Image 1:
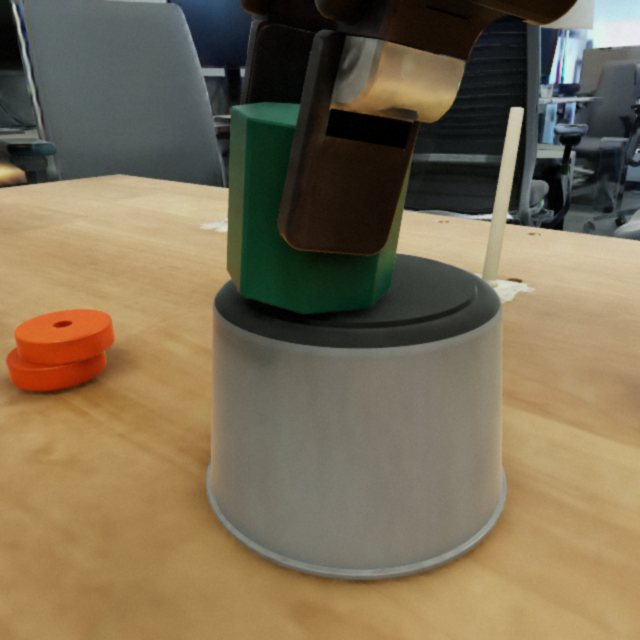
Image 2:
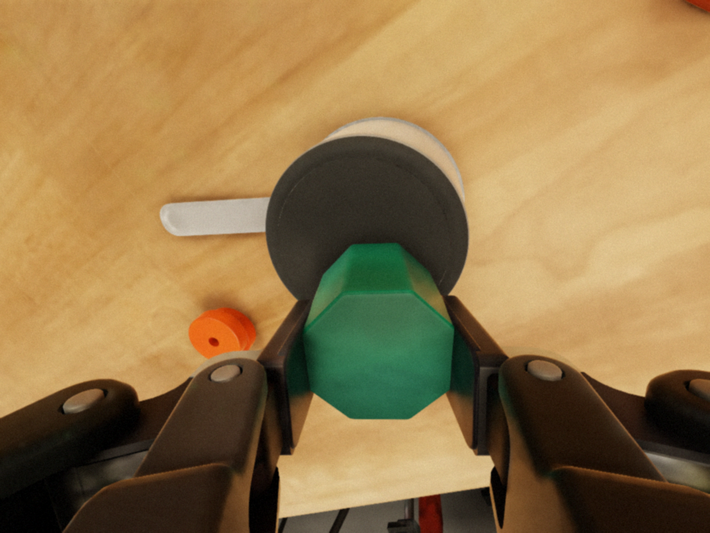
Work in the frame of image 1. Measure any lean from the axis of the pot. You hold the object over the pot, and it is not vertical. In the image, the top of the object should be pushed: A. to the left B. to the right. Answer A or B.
A
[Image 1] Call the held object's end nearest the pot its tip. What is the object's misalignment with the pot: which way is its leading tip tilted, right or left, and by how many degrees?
Left, 7 degrees
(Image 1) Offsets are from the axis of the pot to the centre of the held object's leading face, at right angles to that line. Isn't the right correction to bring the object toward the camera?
No
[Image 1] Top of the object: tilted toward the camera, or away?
Toward
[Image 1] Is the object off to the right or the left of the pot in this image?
The left
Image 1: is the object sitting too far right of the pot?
no
